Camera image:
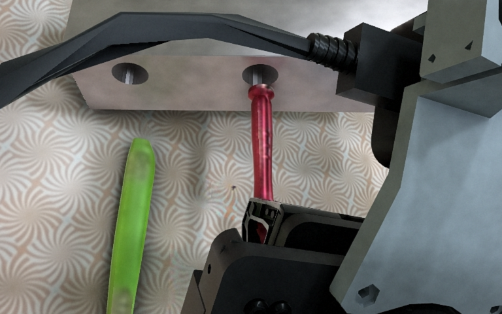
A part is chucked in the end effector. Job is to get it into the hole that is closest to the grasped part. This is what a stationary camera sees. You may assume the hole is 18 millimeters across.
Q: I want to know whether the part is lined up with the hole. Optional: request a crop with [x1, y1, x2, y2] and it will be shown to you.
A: [190, 40, 320, 170]
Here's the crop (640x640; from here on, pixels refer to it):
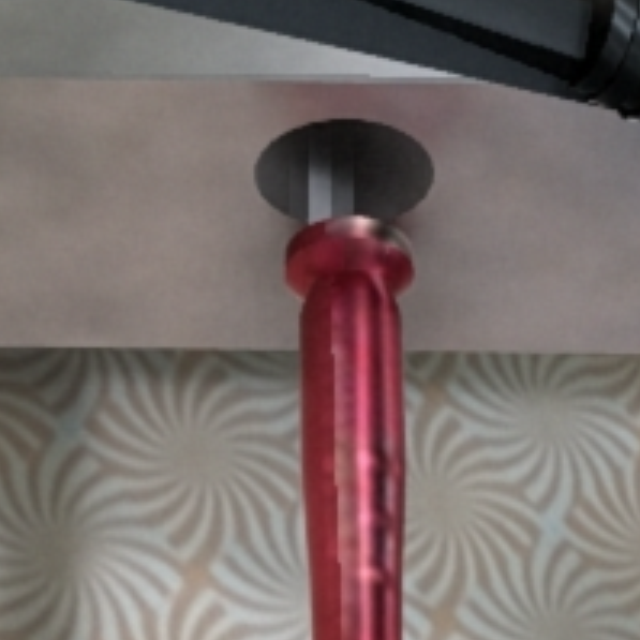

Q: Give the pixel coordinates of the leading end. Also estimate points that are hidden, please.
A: [348, 247]

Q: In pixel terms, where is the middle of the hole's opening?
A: [344, 175]

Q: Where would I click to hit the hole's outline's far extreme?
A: [344, 228]

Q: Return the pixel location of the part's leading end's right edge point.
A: [413, 246]

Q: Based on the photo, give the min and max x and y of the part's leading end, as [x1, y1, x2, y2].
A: [284, 208, 413, 285]

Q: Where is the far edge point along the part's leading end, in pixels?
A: [348, 285]

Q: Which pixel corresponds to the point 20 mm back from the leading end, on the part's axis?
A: [352, 409]

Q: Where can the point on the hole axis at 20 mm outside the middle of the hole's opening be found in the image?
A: [344, 343]

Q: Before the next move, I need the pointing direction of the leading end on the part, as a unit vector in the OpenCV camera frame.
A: [-0.01, -0.88, 0.48]

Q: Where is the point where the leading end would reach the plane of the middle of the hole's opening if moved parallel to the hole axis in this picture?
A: [348, 241]

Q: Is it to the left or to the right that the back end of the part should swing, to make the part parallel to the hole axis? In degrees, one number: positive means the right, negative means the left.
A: -1

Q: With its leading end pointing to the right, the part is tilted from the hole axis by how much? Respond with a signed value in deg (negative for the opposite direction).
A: -1

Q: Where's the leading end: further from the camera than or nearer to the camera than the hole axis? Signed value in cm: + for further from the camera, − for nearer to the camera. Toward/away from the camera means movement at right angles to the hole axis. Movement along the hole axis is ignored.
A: +1.14

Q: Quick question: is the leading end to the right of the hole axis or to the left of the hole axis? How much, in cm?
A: Right, 0.04 cm
